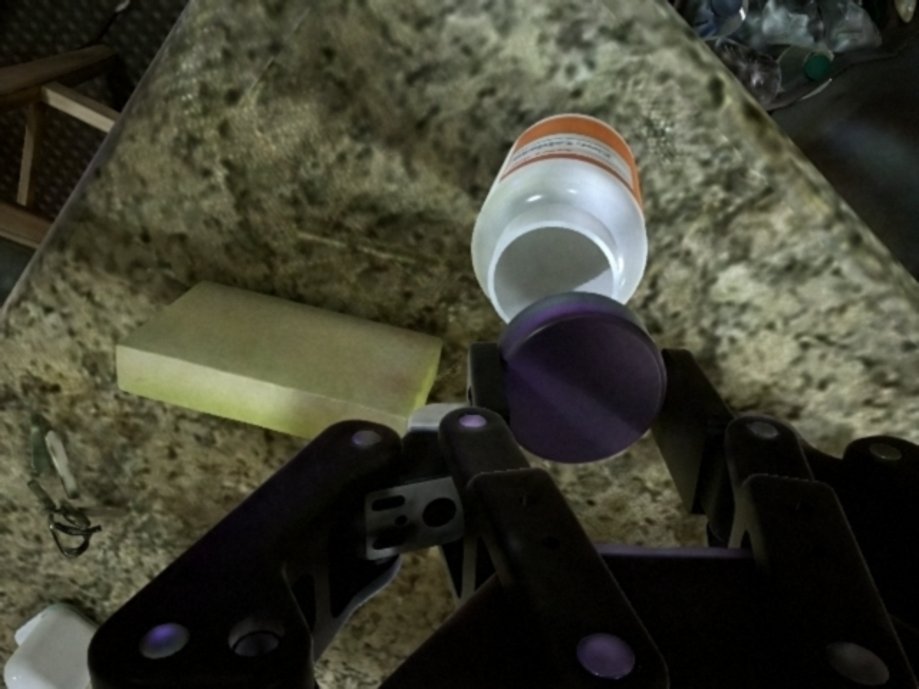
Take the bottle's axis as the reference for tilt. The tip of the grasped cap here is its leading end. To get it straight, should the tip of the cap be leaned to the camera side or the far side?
Lean it 4.0° to the camera side.
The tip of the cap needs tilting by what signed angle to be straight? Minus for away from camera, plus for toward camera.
+4.0°
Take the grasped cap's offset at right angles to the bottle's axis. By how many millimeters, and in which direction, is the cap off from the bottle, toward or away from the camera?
12.8 mm away from the camera
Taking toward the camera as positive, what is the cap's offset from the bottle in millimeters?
-12.8 mm
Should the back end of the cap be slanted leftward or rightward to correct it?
It should be slanted leftward.
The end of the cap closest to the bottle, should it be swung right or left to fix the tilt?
It should be swung right.
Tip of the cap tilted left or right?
Left
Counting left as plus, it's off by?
-7.0 mm
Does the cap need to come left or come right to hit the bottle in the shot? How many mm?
Left, 7.0 mm
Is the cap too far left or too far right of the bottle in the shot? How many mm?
Right, 7.0 mm
